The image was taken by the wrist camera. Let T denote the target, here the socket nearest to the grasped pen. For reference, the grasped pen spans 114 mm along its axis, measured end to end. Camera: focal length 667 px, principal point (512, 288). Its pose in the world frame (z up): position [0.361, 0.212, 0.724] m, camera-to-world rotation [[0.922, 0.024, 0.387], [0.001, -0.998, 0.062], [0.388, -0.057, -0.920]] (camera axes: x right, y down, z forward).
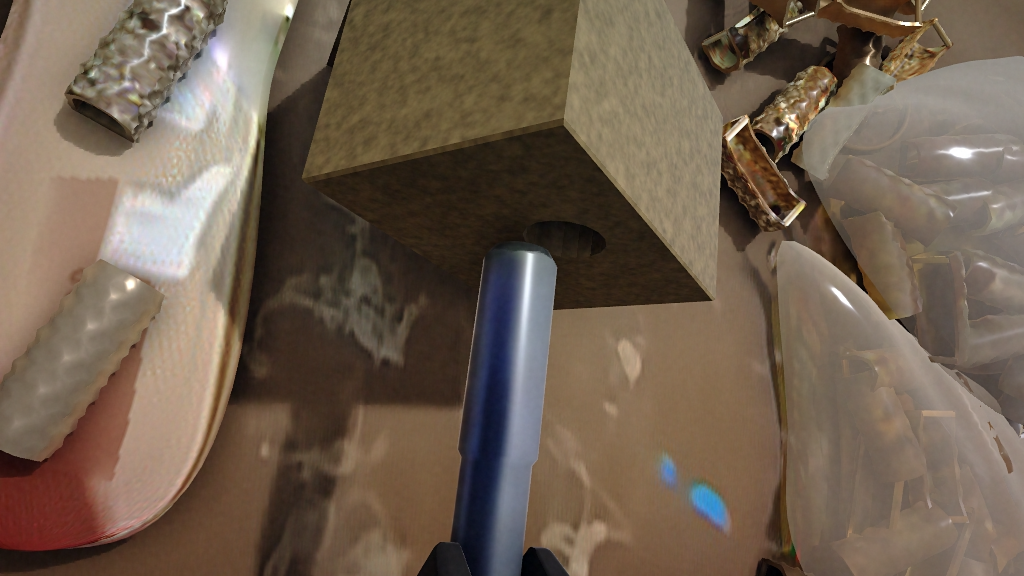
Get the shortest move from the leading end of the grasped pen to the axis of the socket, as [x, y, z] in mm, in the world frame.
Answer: [6.5, -1.1, 2.5]
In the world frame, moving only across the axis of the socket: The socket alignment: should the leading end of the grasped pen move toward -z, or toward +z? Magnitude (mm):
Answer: 2.5 mm +z
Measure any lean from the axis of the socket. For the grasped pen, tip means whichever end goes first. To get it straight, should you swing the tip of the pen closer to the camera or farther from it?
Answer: farther
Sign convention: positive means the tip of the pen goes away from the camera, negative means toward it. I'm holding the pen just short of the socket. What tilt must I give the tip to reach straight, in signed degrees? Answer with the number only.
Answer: 6
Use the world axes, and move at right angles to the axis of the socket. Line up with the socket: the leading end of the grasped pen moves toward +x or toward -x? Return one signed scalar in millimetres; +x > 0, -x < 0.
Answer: 6.5
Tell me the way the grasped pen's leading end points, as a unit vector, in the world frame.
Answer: [0.18, 0.98, -0.12]
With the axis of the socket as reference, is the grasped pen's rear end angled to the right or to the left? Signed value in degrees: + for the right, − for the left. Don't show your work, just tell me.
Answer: 1
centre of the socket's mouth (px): (564, 240)
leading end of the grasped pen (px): (522, 249)
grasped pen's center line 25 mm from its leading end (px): (504, 395)
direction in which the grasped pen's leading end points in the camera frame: [0.12, -0.96, 0.23]
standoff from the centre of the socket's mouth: 3.1 mm
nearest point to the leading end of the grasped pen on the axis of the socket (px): (562, 256)
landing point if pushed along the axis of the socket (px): (524, 233)
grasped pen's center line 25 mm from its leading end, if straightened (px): (500, 392)
